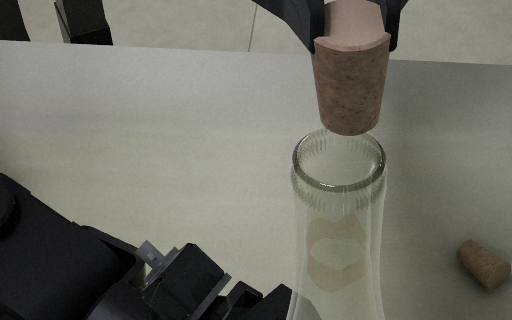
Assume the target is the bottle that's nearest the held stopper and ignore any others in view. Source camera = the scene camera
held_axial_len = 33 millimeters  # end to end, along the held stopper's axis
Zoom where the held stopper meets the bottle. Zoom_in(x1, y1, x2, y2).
zoom_in(190, 0, 450, 260)
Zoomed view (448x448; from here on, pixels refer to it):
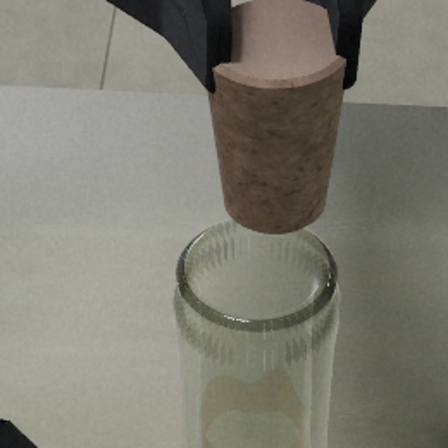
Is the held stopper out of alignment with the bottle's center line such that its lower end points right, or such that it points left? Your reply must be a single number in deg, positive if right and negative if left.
+1
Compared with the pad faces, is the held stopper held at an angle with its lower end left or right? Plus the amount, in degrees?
right, 2°
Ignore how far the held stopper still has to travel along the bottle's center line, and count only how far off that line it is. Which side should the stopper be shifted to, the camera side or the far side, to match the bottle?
The camera side, 1.6 mm.
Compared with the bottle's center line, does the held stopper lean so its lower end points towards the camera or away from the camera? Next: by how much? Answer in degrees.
towards, 1°
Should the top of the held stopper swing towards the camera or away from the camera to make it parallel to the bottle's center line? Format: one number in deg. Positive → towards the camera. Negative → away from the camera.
+1
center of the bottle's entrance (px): (256,267)
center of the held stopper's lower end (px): (274,203)
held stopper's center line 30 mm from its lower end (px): (276,56)
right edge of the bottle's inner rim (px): (321,269)
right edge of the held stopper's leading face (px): (326,204)
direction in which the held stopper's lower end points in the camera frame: [0.07, 0.72, 0.69]
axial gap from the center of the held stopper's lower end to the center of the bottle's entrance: 13.6 mm
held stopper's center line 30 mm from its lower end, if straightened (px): (280,58)
